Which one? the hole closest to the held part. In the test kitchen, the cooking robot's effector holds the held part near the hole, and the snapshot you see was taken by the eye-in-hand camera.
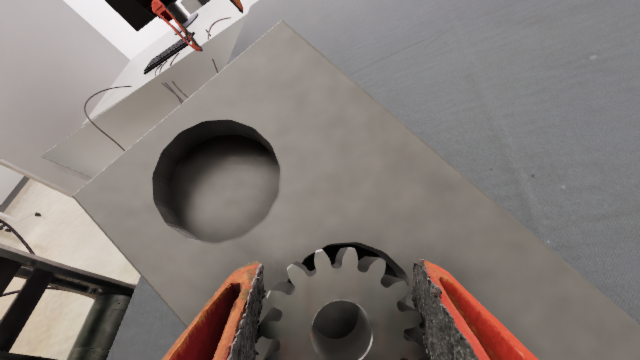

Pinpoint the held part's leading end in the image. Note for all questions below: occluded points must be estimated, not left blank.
[335, 313]
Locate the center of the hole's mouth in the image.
[349, 313]
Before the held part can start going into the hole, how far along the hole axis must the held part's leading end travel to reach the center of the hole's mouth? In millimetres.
Unclear from nearly end-on: probably 0 to 13 mm. A look from the side would settle it.
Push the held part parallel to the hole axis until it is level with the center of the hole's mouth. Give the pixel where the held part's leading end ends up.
[334, 312]
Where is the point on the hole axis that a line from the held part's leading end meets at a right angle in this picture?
[350, 314]
